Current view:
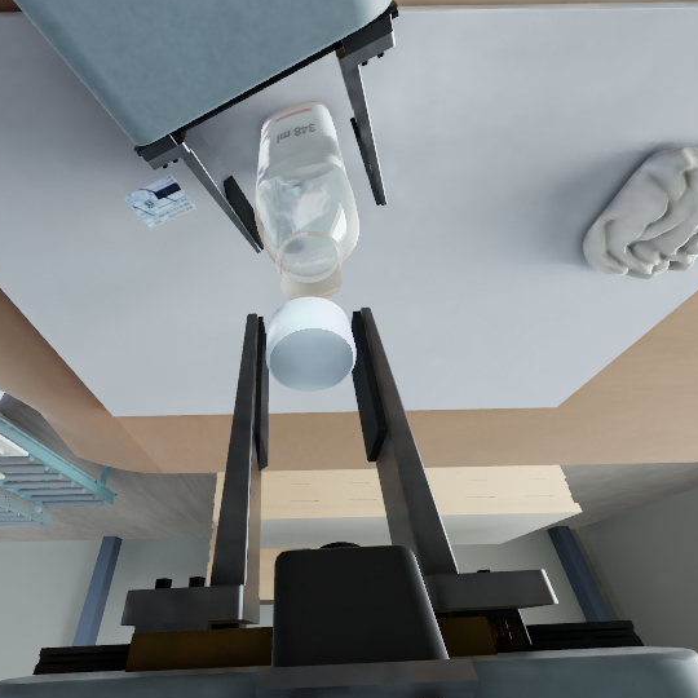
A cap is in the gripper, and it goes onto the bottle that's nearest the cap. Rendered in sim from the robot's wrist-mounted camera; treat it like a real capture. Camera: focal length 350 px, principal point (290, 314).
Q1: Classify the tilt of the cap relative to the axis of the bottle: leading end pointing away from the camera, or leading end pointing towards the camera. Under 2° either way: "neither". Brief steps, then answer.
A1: If it were straight, the cap would be seen about 51° from end-on
It's seen about 37° from end-on
Its back end leans 51 - 37 = 14° towards the camera, so its leading end points away from the camera
Answer: away
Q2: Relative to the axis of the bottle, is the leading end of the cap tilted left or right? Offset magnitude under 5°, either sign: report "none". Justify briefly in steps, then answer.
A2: Leading end at (308, 331)
20 mm back along its center line: (311, 361)
If it were straight, that would be at (310, 369)
The difference has a component of 1.2 px right
At about 2.42 px/mm, that's 1.2 / 2.42 = 0.5 mm
Its back end leans asin(0.5 / 20) = 1° that way, so its leading end points left
Answer: none
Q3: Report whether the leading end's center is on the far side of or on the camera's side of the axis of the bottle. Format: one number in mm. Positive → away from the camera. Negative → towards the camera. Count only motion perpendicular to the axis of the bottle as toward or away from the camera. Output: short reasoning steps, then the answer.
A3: Leading end at (308, 331), bottle at (311, 284)
Gap along the axis ≈ 37.0 mm
Pushed straight on, it lands at (304, 276)
Its miss has a component of 8.2 px towards the camera
Scale that way ≈ 1.38 px/mm
Offset = 8.2 / 1.38 = 5.9 mm
Answer: -5.9
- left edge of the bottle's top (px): (281, 286)
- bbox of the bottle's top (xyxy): [281, 261, 342, 305]
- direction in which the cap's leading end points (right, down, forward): [-0.02, -0.56, 0.83]
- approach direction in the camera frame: [-0.02, -0.75, 0.66]
